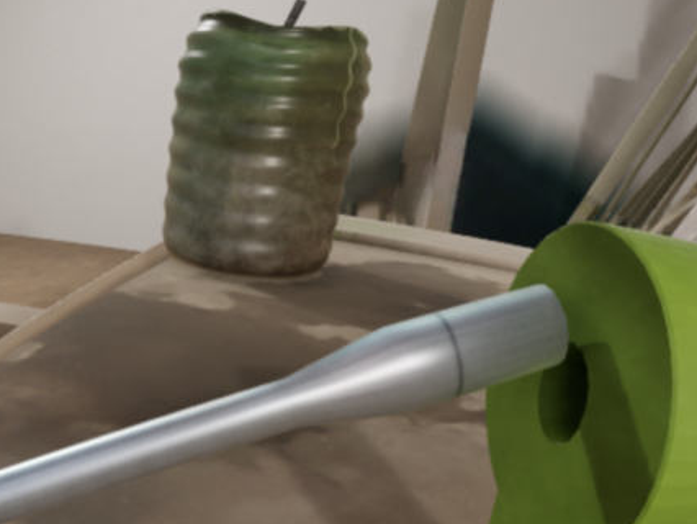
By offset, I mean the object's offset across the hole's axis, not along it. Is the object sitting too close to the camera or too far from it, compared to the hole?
Too close
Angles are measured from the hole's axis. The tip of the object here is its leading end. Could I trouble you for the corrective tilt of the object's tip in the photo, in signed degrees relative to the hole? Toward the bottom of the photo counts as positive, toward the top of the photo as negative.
+21°
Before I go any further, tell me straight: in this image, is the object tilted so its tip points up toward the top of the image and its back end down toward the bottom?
Yes
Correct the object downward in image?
Yes
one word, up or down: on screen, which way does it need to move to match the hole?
down
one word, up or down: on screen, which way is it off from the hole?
up
